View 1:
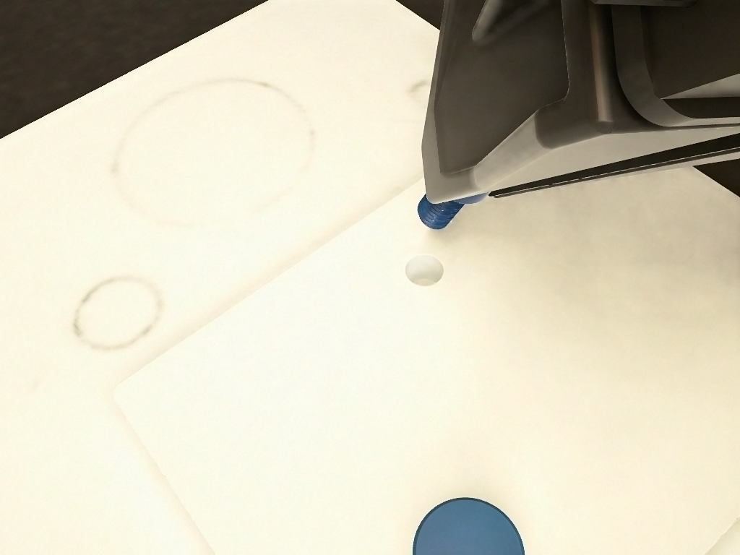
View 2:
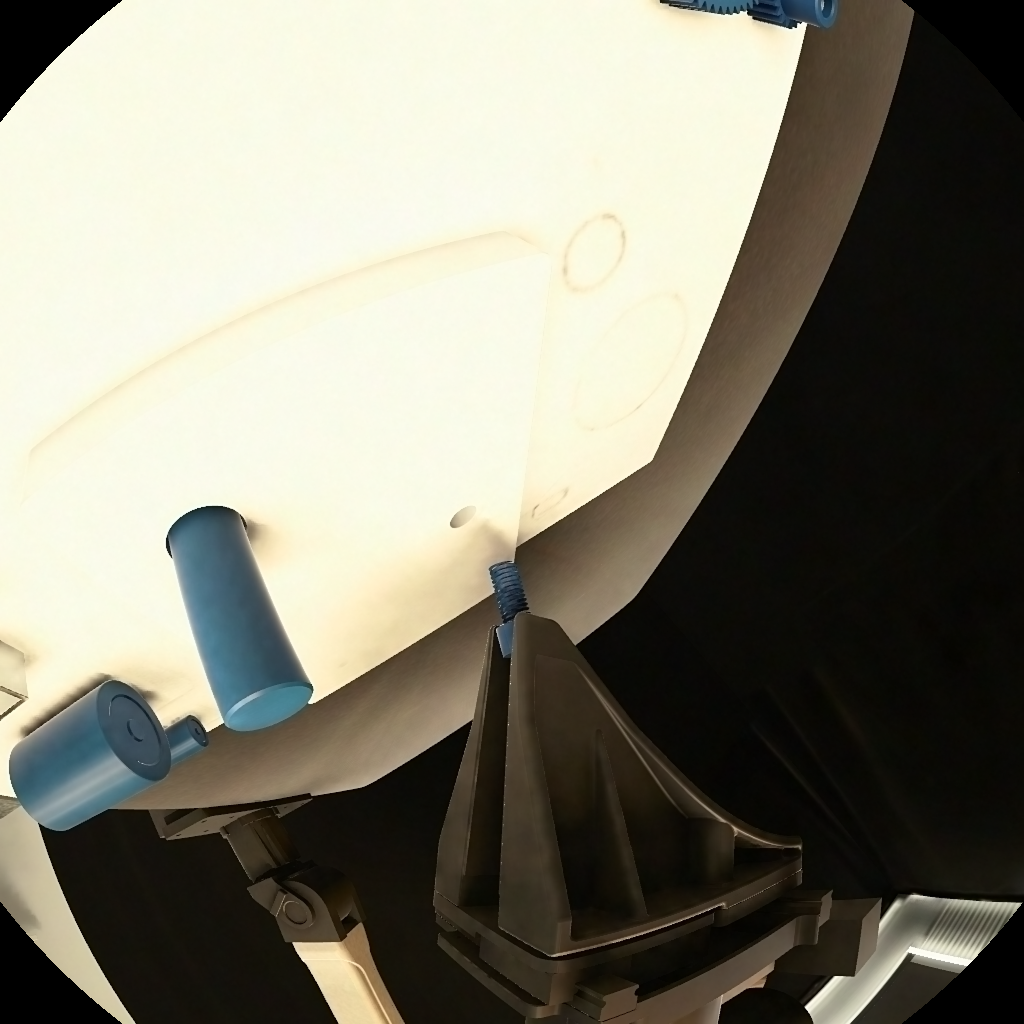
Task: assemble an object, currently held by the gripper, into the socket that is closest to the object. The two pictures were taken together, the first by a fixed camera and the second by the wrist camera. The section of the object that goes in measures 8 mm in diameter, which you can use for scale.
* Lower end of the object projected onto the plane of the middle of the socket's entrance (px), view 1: (431, 259)
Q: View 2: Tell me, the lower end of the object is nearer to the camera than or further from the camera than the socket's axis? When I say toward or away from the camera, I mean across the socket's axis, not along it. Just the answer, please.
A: Further
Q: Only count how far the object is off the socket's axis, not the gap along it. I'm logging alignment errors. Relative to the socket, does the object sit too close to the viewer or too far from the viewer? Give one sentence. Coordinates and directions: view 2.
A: It sits too far from the viewer.
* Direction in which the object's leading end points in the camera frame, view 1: [-0.26, 0.35, 0.90]
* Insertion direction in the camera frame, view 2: [-0.59, -0.69, 0.41]
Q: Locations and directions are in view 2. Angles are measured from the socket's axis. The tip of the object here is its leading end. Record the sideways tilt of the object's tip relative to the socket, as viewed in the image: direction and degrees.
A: Right, 22°
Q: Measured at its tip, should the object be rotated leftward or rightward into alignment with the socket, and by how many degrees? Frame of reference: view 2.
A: Leftward, 22°
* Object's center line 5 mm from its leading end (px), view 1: (441, 203)
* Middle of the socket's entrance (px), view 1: (424, 269)
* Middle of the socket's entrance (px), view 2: (463, 517)
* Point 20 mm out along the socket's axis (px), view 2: (503, 568)
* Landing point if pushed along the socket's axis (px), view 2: (467, 521)
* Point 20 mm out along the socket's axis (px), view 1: (425, 218)
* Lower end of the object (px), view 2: (502, 566)
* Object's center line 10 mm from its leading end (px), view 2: (511, 599)
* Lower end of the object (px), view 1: (433, 213)
